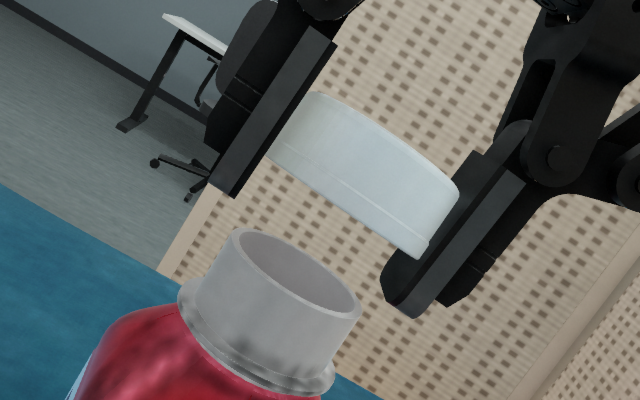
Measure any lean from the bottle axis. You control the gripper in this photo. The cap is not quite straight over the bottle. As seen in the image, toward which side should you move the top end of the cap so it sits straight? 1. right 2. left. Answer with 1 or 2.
2
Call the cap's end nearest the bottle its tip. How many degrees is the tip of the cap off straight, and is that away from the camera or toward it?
9°, toward the camera
